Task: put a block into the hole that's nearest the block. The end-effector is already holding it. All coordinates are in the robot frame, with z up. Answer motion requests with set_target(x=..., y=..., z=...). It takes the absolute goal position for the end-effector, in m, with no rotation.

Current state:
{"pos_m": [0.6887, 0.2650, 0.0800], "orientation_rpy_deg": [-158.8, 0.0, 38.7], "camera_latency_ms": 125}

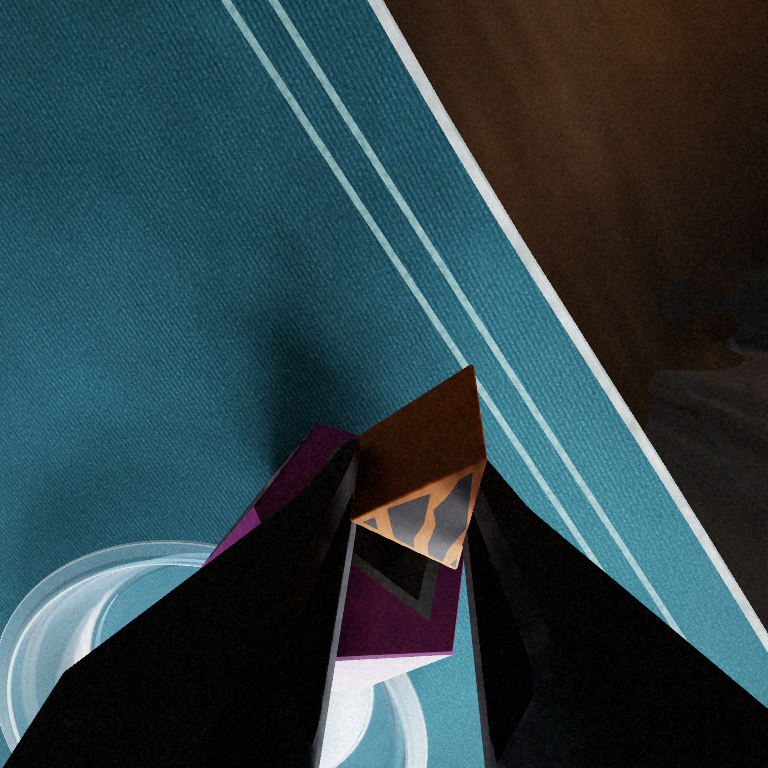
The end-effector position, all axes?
[0.6887, 0.2650, 0.0800]
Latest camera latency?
125 ms
